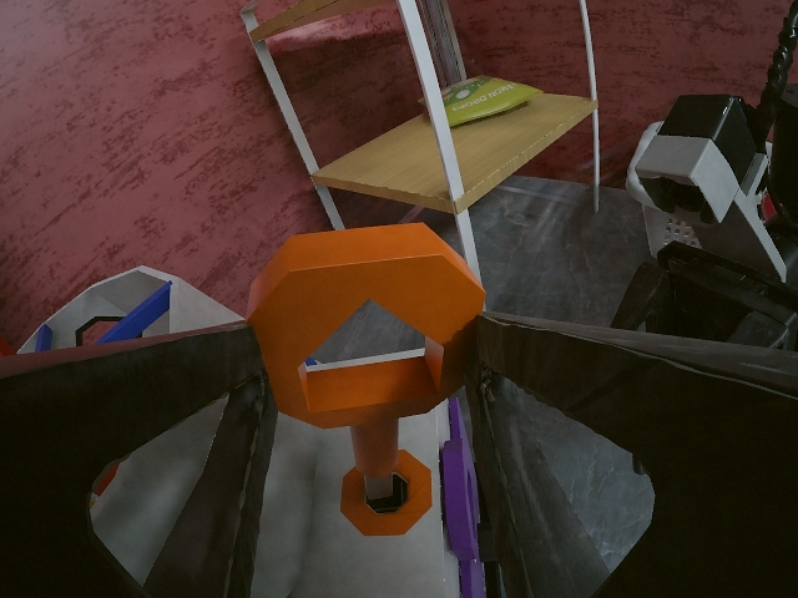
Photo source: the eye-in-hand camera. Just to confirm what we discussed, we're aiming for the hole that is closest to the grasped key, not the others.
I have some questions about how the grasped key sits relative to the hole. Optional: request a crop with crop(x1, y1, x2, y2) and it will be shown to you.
crop(290, 410, 420, 540)
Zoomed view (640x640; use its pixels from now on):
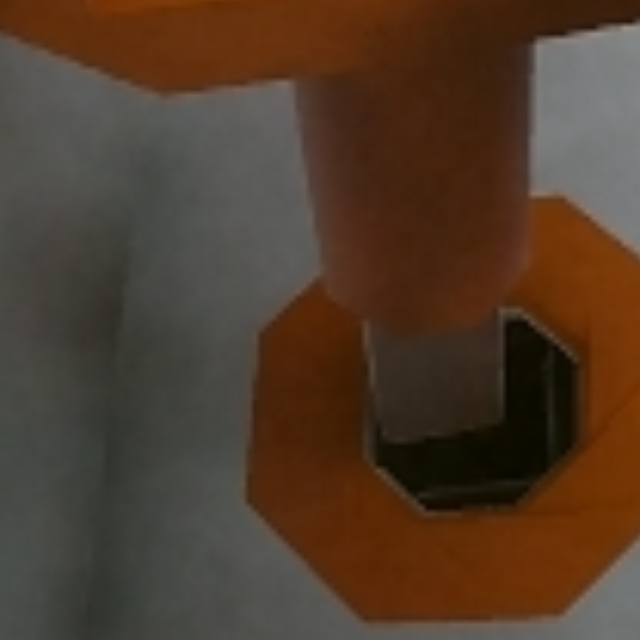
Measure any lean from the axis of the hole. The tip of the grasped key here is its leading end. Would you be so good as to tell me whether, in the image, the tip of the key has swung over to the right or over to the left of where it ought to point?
It has swung 15° over to the left.
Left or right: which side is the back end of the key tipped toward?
Right
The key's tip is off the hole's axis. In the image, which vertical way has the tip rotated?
Down
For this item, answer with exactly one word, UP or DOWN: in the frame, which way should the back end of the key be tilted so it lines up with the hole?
DOWN
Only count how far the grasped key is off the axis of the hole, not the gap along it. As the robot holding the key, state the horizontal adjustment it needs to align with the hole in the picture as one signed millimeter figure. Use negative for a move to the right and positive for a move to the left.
-1.6 mm
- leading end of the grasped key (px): (434, 399)
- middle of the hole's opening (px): (467, 404)
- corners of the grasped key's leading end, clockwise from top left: (377, 364), (474, 348), (493, 433), (393, 450)
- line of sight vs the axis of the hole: 26°
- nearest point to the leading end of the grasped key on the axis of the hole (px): (457, 393)
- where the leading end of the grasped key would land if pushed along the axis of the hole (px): (445, 410)
